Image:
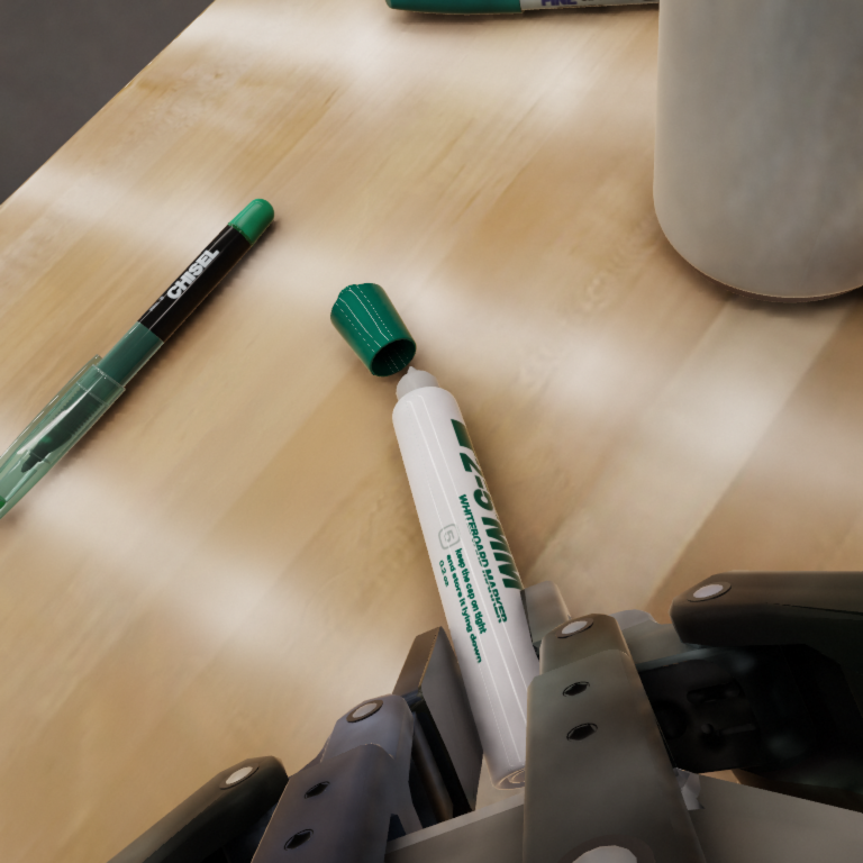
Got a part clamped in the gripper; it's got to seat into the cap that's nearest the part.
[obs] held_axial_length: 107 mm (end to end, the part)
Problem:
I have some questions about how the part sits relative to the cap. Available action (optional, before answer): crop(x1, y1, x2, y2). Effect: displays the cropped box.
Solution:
crop(330, 300, 520, 490)
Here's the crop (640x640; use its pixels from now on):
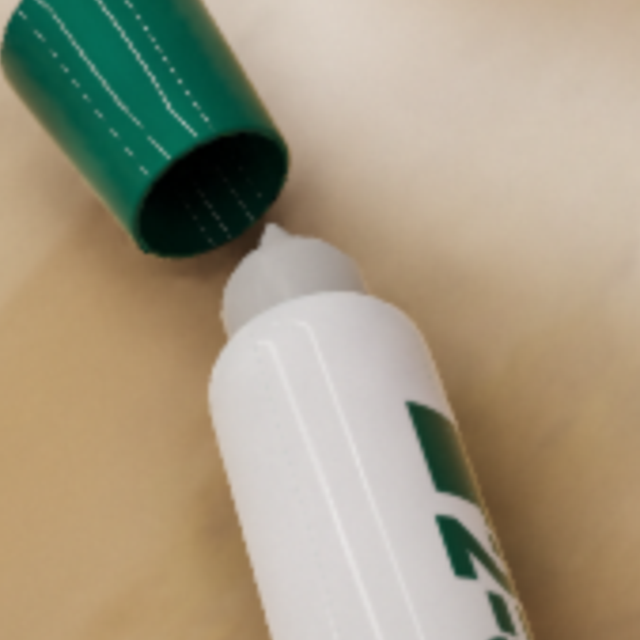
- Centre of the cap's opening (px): (212, 195)
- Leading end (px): (271, 228)
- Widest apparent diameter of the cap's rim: 166 px
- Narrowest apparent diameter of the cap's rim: 95 px
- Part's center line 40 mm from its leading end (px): (394, 615)
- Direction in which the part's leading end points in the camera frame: [-0.24, -0.75, 0.62]
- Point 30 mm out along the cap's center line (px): (397, 461)
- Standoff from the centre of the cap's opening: 5.1 mm
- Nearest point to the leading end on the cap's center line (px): (242, 237)
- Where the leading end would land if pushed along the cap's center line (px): (241, 185)
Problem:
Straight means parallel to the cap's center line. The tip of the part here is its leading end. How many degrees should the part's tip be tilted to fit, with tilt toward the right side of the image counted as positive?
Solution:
-13°
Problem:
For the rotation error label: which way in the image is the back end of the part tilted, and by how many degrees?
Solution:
Left, 13°
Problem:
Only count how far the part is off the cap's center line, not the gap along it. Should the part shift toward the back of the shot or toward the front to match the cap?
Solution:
Toward the front
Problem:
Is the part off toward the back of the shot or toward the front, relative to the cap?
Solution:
Toward the back
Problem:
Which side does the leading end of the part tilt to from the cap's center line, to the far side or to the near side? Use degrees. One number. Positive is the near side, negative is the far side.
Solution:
-12
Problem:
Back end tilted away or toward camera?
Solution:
toward
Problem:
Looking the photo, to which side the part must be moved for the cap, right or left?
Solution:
Left
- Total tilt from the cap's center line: 17°
